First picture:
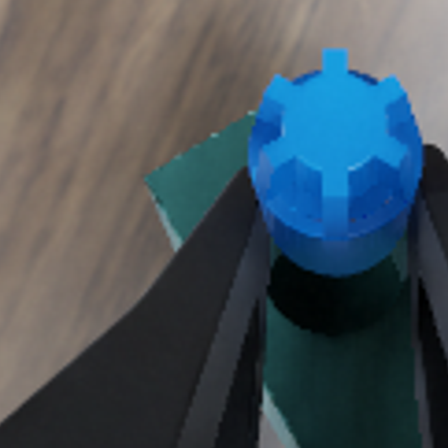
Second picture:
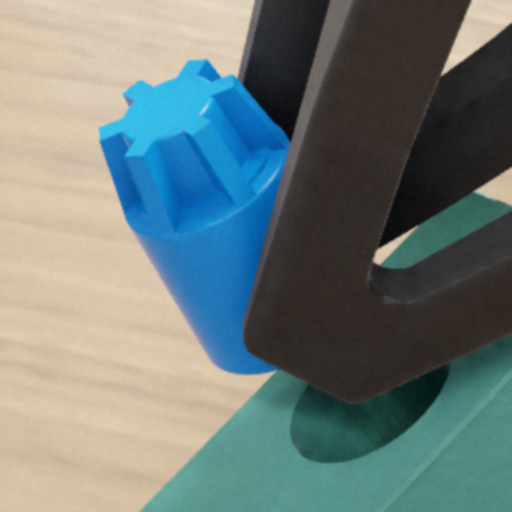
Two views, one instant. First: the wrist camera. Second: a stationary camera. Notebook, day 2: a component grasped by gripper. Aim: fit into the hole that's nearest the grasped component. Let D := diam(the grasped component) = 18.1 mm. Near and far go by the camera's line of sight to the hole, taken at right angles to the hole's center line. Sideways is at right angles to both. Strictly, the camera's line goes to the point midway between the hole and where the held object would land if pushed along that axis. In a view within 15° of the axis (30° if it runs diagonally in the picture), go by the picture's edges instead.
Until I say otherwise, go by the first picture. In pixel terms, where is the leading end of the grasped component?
(336, 199)
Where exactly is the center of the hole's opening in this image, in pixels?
(333, 256)
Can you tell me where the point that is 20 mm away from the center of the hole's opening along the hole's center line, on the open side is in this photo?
(330, 197)
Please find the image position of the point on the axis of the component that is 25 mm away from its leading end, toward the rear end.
(335, 132)
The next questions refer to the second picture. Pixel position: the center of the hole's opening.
(370, 392)
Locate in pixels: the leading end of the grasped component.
(285, 316)
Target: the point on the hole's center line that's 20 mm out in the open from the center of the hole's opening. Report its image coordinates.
(271, 262)
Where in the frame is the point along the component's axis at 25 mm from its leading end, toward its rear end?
(181, 134)
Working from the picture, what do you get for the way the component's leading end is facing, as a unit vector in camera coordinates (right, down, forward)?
[0.37, 0.75, 0.55]
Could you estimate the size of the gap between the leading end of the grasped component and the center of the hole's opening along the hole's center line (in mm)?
12.9 mm
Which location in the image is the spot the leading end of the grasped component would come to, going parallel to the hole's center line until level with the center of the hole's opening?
(348, 400)
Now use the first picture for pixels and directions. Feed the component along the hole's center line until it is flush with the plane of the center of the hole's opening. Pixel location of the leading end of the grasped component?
(337, 237)
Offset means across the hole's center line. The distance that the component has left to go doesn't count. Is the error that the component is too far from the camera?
Yes
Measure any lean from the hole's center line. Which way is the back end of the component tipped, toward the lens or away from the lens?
Toward the lens
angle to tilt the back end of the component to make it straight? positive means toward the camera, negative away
-7°
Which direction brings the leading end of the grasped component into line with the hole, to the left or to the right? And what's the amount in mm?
left, 0.6 mm
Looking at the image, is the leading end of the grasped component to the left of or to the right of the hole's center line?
right
